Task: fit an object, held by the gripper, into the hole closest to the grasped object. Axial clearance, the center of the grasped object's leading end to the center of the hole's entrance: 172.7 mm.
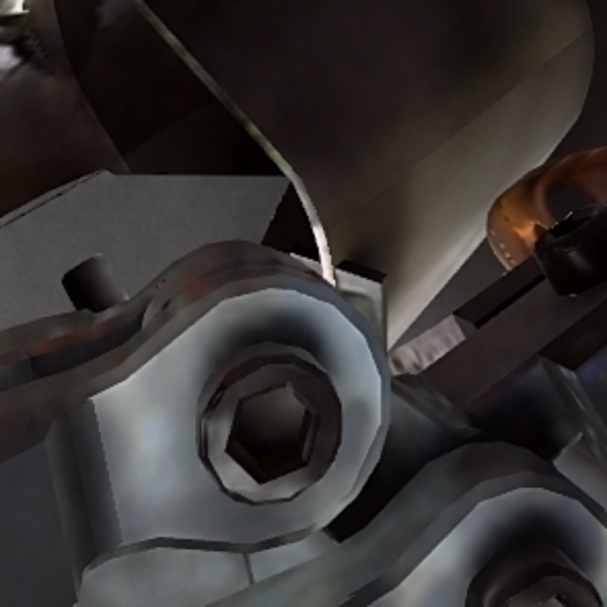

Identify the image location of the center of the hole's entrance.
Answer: [101, 301]

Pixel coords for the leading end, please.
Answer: [506, 237]

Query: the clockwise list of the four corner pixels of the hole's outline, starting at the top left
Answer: [58, 277], [102, 249], [143, 325], [100, 355]

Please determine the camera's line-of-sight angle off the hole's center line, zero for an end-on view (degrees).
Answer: 19

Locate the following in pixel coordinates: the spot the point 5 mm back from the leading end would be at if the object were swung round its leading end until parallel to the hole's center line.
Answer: [529, 233]

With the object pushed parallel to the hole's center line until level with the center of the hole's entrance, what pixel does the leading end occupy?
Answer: [89, 304]

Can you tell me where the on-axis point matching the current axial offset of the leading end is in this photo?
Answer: [522, 233]

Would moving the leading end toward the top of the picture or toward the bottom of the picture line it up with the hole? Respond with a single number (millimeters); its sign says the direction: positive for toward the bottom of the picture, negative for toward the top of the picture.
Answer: -0.2

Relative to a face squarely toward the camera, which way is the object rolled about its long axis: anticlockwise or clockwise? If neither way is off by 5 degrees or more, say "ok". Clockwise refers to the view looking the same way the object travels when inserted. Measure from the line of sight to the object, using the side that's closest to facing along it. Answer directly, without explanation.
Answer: Anticlockwise

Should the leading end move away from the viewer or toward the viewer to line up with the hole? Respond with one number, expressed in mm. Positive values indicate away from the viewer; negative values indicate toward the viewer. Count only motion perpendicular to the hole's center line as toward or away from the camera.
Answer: 3.1

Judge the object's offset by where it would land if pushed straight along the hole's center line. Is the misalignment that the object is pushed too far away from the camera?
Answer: No

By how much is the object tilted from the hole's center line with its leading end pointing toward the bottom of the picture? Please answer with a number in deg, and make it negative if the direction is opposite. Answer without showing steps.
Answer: 0

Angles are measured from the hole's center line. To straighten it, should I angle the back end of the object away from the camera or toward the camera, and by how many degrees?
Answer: Away from the camera, 7 degrees

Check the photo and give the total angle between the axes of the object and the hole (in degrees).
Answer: 7

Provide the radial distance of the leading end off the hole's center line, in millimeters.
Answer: 3.1
